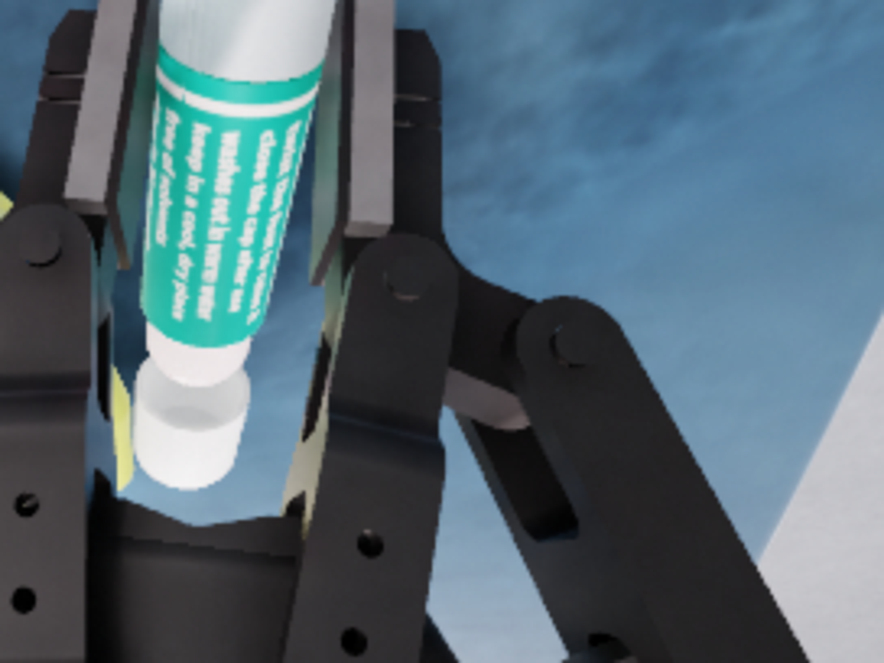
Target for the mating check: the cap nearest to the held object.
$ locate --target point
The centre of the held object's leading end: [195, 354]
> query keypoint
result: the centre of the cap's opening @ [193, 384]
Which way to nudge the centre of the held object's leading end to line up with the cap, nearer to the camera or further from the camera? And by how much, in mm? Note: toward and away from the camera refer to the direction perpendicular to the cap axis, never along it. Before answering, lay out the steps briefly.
Leading end at [195, 354], cap at [193, 384]
Gap along the axis ≈ 8.2 mm
Pushed straight in, it lands at [192, 378]
Its miss has a component of 6.5 px further from the camera
Scale that way ≈ 3.32 px/mm
Offset = 6.5 / 3.32 = 2.0 mm
Final answer: nearer, 2.0 mm
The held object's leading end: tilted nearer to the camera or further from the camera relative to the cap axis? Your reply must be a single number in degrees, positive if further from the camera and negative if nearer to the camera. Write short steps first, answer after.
If it were straight, the held object would be seen about 42° from end-on
It's seen about 42° from end-on
Its back end leans 42 - 42 = 0°
Final answer: 0
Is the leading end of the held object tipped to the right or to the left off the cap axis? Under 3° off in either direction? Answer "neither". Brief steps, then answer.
Leading end at [195, 354]
50 mm back along its center line: [223, 166]
If it were straight, that would be at [220, 165]
The difference has a component of 3.3 px to the right
At about 5.66 px/mm, that's 3.3 / 5.66 = 0.6 mm
Its back end leans asin(0.6 / 50) = 1° that way, so its leading end points to the left
Final answer: neither
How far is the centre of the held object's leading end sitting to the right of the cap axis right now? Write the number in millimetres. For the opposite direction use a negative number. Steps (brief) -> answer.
Leading end at [195, 354], cap at [193, 384]
Gap along the axis ≈ 8.2 mm
Pushed straight in, it lands at [192, 378]
Its miss has a component of 1.5 px to the left
Scale that way ≈ 4.36 px/mm
Offset = 1.5 / 4.36 = 0.3 mm
Final answer: -0.3
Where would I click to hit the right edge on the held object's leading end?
[237, 360]
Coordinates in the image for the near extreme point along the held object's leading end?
[191, 386]
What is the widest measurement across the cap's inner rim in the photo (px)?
99 px
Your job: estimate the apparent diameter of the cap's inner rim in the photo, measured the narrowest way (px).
75 px
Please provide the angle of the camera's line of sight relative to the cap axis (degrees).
40°
